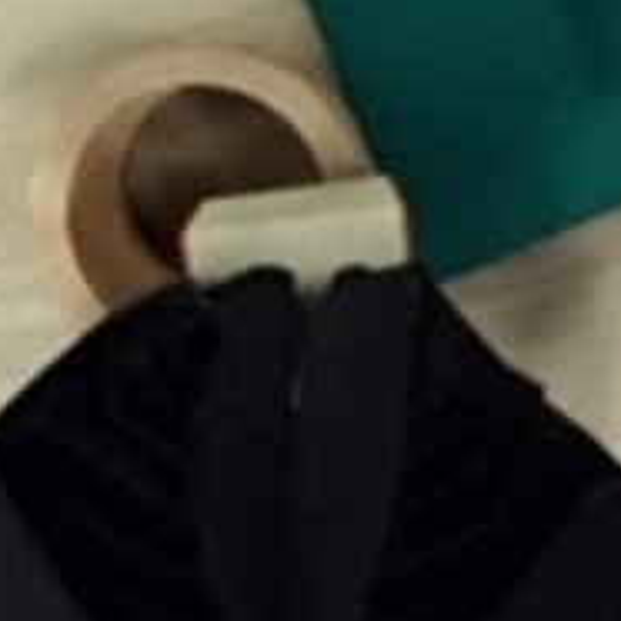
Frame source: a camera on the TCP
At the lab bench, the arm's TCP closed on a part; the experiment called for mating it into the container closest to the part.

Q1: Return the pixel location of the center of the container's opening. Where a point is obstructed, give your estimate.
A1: (196, 217)

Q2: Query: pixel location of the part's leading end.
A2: (307, 277)

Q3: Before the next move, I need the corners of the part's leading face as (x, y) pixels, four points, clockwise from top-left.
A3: (200, 201), (390, 174), (413, 350), (227, 375)

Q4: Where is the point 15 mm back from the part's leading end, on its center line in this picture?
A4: (307, 299)

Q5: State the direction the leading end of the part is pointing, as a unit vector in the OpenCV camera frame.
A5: [0.06, 0.01, 1.00]

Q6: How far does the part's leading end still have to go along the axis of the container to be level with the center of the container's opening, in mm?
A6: Can't tell exactly when looking along the axis: about 0 to 17 mm. A look from the side would help.

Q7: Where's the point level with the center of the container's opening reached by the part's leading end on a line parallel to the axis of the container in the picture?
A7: (309, 267)

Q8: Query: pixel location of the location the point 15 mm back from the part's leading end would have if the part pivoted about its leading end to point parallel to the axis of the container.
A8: (303, 296)

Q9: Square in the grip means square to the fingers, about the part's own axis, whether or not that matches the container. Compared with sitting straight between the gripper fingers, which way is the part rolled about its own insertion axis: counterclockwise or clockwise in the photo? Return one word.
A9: counterclockwise

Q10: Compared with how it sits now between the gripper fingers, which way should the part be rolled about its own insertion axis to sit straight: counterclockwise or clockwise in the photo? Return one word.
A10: clockwise

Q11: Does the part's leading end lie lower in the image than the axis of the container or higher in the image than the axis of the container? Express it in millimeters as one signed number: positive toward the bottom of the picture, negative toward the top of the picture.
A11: 8

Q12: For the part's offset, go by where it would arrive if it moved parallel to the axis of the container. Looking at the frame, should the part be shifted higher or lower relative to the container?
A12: Higher

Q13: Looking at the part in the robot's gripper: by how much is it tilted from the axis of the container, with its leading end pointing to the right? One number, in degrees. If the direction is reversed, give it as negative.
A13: -2

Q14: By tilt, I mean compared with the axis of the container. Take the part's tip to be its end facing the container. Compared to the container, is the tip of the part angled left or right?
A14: Left.

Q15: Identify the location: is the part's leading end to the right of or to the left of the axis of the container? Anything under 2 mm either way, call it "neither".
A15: right

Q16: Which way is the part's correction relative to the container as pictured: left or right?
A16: Left
